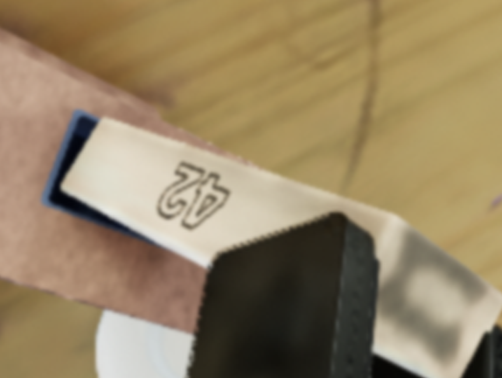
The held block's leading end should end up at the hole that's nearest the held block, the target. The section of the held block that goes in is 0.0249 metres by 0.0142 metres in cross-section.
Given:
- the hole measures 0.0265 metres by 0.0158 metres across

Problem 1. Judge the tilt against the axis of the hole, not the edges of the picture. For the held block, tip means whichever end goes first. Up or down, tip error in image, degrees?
Up 7.3°

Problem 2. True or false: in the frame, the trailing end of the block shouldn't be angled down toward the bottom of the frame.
True

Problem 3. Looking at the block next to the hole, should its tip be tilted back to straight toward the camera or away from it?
Its tip should be tilted back toward the camera.

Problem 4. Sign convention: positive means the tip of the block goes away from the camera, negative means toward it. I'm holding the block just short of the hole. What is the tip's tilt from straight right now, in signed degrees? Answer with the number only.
3.1

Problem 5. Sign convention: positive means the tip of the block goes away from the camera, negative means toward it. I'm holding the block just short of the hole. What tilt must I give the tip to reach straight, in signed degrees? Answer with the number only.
-3.1

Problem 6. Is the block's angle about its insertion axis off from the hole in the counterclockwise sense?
No.

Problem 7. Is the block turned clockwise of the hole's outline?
Yes.

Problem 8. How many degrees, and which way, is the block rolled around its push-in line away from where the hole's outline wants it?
7.5° clockwise.
